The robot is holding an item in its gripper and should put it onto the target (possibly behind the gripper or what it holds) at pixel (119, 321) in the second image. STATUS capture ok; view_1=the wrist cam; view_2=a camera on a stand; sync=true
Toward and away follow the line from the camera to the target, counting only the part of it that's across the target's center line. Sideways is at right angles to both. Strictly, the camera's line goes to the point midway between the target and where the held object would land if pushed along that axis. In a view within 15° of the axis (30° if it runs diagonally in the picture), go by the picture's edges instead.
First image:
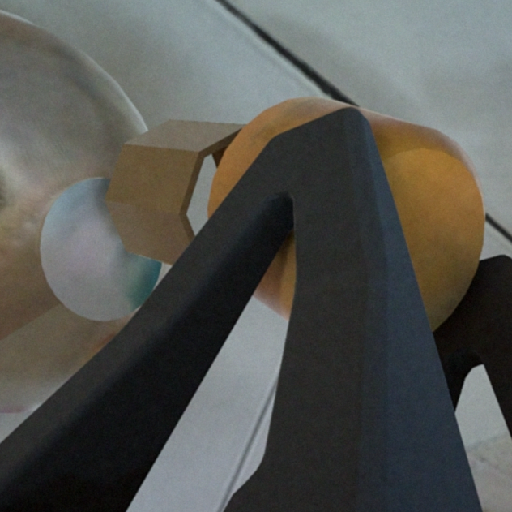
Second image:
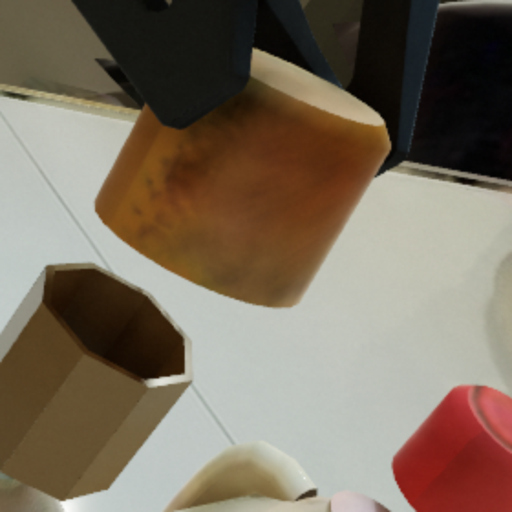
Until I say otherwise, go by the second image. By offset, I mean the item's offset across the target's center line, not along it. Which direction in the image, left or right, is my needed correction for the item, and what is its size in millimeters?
Left, 3.0 mm
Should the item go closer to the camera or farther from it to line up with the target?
Closer
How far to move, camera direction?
2.0 mm toward the camera.
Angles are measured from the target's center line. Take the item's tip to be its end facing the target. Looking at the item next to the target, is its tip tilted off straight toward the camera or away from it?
Its tip is tilted off toward the camera.
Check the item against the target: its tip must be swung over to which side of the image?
Left
